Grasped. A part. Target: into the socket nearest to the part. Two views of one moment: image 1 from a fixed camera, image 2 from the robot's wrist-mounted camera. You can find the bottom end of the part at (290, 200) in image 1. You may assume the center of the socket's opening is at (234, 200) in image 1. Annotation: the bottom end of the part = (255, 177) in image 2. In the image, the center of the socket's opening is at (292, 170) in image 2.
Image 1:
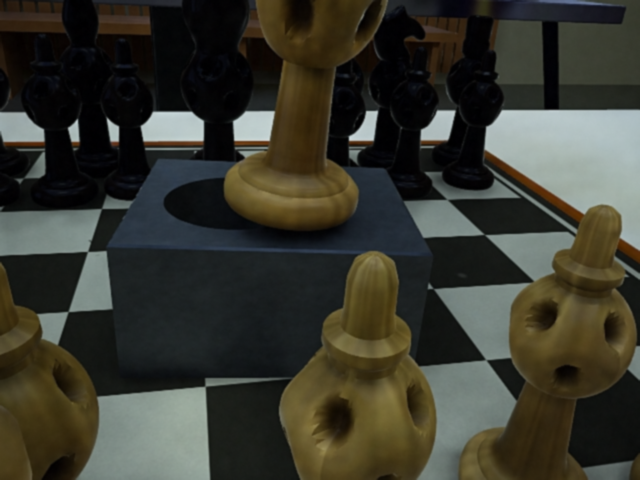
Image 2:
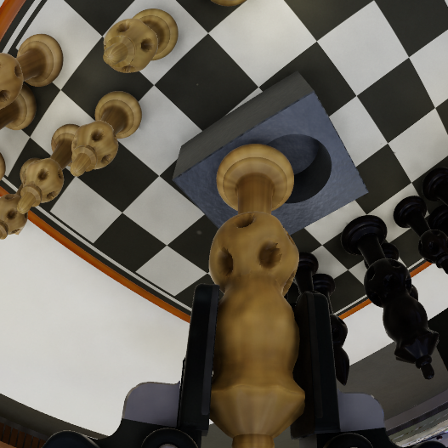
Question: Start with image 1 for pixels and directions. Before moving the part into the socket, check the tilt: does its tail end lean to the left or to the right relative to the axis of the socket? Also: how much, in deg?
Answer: 3° right
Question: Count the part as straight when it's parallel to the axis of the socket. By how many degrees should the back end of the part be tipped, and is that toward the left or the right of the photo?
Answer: 3°, toward the left.
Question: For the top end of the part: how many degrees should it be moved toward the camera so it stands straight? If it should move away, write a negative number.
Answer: -3°
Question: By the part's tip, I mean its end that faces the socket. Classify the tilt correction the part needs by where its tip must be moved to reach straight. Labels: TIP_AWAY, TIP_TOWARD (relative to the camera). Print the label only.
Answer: TIP_TOWARD
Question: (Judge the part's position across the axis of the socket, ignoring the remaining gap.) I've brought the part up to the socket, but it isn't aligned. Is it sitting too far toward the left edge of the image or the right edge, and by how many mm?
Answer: The right edge, 15 mm
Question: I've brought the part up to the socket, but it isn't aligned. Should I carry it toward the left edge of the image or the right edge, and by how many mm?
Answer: The left edge, 15 mm
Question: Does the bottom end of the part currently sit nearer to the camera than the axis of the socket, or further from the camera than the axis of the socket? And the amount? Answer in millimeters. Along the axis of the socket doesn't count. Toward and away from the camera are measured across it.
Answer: 10 mm nearer
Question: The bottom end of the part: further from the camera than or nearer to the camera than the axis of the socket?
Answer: Nearer
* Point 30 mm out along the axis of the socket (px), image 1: (234, 93)
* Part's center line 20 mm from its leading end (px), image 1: (298, 127)
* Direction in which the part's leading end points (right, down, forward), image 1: [-0.13, 0.87, 0.47]
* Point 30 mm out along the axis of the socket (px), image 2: (305, 207)
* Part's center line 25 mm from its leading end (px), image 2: (255, 209)
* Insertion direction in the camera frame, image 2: [-0.12, -0.58, 0.81]
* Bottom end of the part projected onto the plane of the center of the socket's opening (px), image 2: (254, 172)
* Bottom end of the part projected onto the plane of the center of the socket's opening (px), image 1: (289, 217)
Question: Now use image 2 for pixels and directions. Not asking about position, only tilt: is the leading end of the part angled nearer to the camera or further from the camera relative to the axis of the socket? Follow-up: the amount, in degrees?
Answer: 1° further
